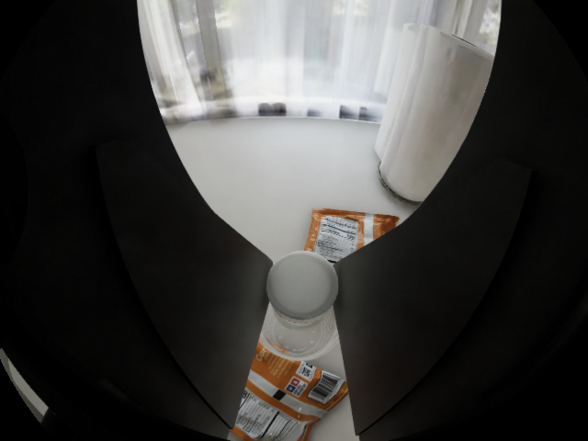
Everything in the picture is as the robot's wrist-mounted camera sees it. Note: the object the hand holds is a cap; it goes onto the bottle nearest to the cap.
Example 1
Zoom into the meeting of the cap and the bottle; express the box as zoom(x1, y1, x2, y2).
zoom(230, 220, 360, 350)
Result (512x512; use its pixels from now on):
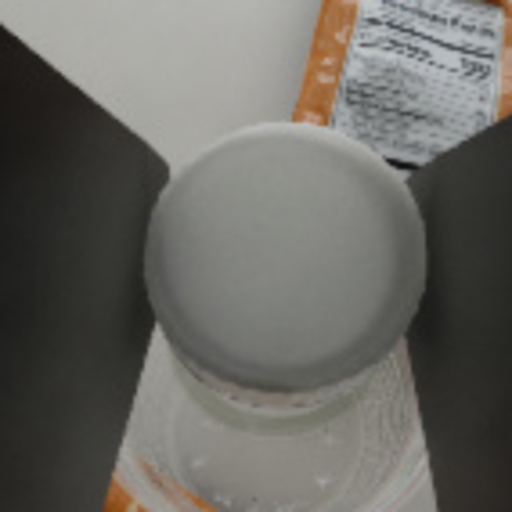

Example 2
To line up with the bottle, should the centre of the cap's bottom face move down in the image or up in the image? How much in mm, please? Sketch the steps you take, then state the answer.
Lower end at (283, 284), bottle at (276, 327)
Gap along the axis ≈ 20.9 mm
Pushed straight on, it lands at (277, 323)
Its miss has a component of 4.1 px up in the image
Scale that way ≈ 7.19 px/mm
Offset = 4.1 / 7.19 = 0.6 mm
Final answer: down, 0.6 mm
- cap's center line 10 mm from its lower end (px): (285, 262)
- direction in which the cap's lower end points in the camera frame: [0.01, 0.52, 0.85]
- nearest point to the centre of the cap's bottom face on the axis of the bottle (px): (282, 289)
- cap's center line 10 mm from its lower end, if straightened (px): (286, 259)
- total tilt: 2°
